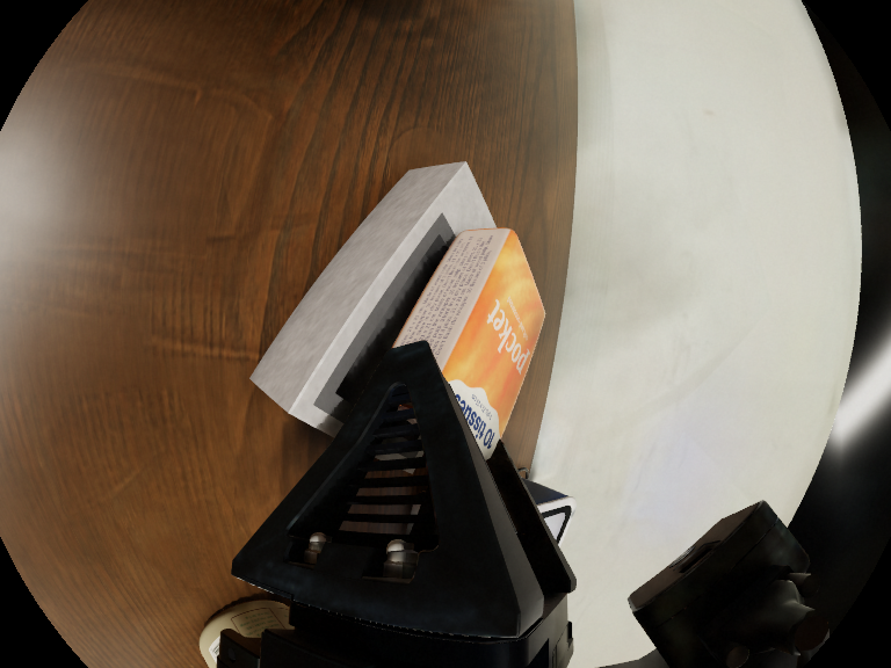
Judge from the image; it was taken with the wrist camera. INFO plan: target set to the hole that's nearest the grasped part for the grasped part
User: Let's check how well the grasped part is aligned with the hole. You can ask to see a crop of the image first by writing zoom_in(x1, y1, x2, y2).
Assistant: zoom_in(230, 170, 650, 590)
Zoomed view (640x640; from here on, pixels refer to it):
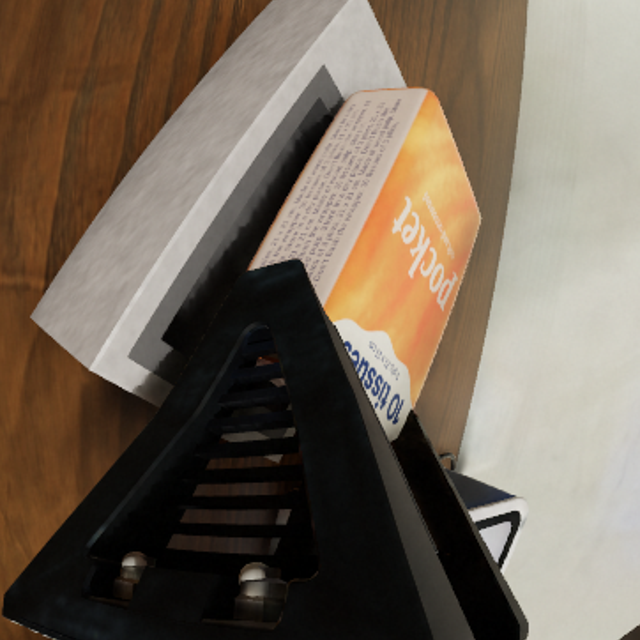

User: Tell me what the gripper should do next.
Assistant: Swing the grasped part's rear end 4° down in the image, pivoting on its leading end. Shift the grasped part 3.7 mm down in the image. Then guide it straight in.

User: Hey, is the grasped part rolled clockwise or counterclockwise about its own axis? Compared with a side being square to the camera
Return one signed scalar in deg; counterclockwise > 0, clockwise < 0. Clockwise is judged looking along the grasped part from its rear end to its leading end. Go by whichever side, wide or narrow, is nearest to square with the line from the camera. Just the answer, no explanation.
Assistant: -27
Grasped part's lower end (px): x=328, y=260
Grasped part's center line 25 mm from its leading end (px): x=414, y=274
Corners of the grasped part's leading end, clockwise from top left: x=341, y=95, x=406, y=213, x=316, y=412, x=205, y=334
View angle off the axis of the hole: 51°
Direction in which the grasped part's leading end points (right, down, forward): [-0.81, -0.13, 0.58]
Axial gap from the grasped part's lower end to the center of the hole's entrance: 9.6 mm
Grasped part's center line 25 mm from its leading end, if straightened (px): x=412, y=281
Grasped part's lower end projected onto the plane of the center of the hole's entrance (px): x=301, y=252
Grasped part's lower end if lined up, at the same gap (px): x=326, y=274
